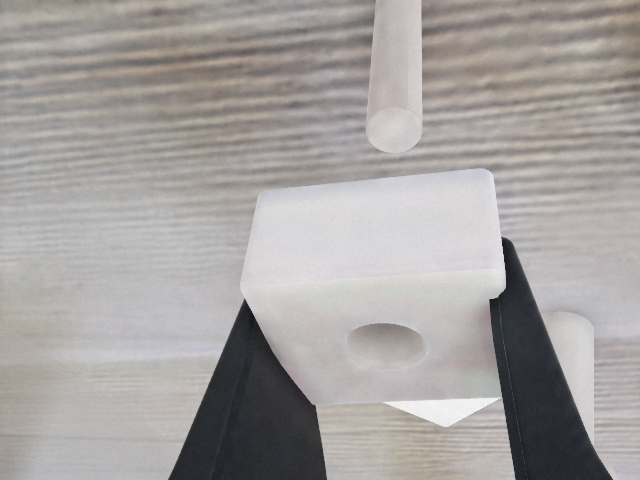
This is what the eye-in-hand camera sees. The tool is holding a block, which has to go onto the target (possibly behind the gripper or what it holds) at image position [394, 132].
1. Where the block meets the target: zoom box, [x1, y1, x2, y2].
[210, 40, 570, 400]
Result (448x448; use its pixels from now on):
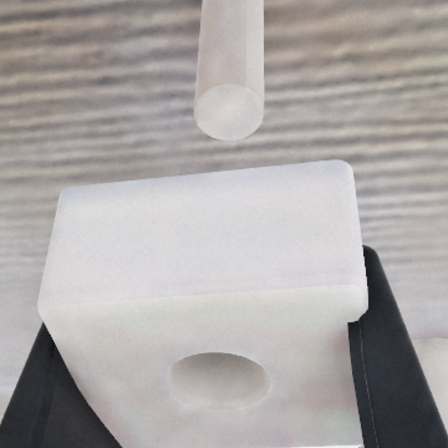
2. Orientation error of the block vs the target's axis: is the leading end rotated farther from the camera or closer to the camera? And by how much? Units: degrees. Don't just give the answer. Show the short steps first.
If it were straight, the block would be seen about 48° from end-on
It's seen about 49° from end-on
Its back end leans 49 - 48 = 1° farther from the camera, so its leading end points closer to the camera
Answer: 1 degree closer
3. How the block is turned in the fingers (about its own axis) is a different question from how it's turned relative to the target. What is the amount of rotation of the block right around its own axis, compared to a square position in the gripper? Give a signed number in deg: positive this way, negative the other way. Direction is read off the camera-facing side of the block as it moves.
+9
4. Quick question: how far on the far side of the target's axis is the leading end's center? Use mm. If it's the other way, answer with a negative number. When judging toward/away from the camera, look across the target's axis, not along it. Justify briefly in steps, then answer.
Leading end at [220, 264], target at [229, 115]
Gap along the axis ≈ 19.8 mm
Pushed straight on, it lands at [225, 148]
Its miss has a component of 33.1 px farther from the camera
Scale that way ≈ 6.21 px/mm
Offset = 33.1 / 6.21 = 5.3 mm
Answer: +5.3
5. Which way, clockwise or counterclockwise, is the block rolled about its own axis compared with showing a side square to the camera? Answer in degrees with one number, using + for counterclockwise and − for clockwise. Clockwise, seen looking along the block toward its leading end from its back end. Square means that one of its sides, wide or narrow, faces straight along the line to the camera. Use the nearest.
+10
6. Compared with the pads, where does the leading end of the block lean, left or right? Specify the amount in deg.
1 degree left
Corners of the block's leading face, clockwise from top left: [56, 187], [353, 153], [363, 330], [122, 346]
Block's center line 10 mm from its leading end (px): [219, 336]
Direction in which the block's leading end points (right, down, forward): [0.08, -0.75, 0.66]
